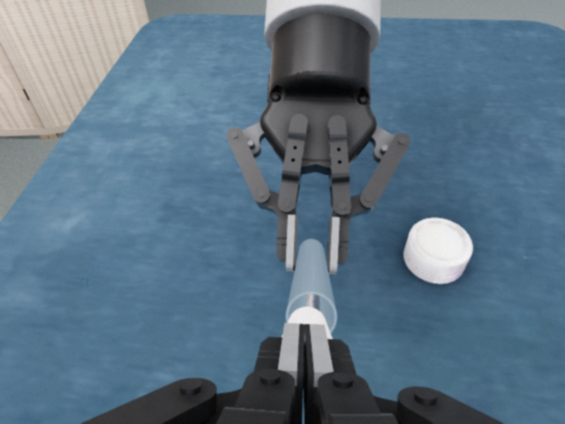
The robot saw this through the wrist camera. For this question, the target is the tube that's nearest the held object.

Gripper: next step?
Swing the held object's back end 7.8° toward the viewer, pivoting on its leading end. Shift the held object 1.7 mm to the right and 1.6 mm toward the viewer. Then guide it straight in.
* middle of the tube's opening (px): (311, 317)
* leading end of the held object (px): (307, 323)
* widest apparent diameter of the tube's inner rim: 45 px
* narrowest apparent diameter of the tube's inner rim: 44 px
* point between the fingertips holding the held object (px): (304, 360)
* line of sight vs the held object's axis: 24.6°
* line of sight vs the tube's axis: 15.9°
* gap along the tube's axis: 4.1 mm
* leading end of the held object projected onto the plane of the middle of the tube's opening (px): (307, 320)
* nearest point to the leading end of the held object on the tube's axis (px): (311, 320)
